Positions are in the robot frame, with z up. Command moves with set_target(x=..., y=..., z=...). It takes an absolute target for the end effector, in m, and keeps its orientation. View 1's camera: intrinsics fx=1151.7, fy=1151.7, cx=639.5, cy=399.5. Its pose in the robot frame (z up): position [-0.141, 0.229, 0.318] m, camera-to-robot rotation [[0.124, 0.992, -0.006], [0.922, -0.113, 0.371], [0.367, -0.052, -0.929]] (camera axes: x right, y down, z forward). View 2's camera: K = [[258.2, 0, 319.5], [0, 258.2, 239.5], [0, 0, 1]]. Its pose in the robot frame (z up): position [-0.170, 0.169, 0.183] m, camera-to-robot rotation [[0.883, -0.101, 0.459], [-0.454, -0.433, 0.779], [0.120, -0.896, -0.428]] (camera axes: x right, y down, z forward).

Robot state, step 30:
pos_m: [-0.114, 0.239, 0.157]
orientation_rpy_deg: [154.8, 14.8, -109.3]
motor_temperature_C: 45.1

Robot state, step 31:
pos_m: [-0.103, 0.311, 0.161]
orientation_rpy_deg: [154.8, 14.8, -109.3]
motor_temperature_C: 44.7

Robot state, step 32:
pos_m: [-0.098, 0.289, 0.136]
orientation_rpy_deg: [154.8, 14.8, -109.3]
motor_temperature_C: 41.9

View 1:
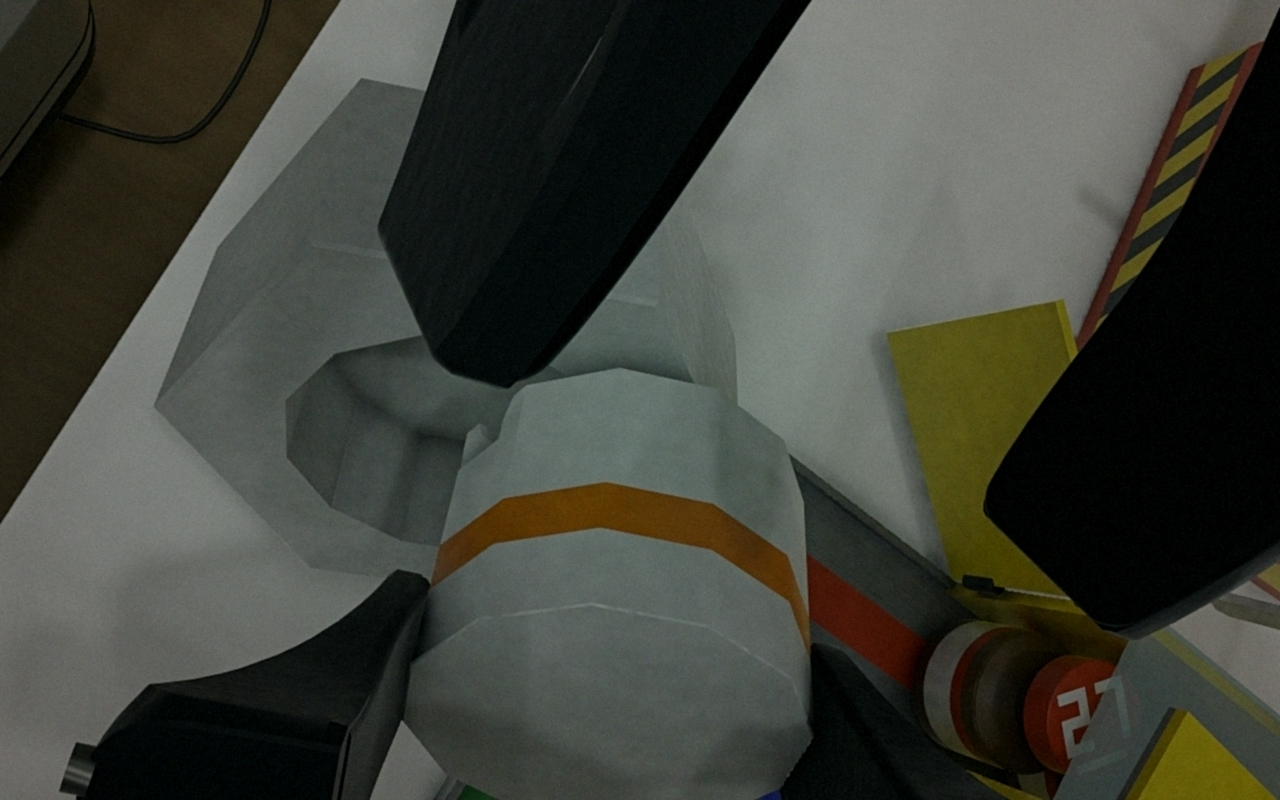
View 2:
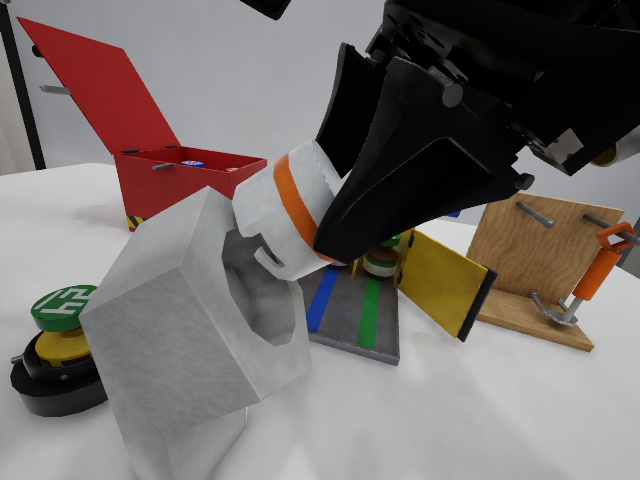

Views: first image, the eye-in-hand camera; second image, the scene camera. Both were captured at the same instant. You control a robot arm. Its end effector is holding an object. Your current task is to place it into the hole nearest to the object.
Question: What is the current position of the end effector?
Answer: [-0.098, 0.289, 0.136]

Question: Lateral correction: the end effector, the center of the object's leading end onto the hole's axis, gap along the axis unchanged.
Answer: set_target(x=-0.104, y=0.259, z=0.125)

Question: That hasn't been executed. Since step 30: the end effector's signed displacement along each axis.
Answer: [0.016, 0.050, -0.021]

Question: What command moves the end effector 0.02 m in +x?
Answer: set_target(x=-0.078, y=0.289, z=0.136)
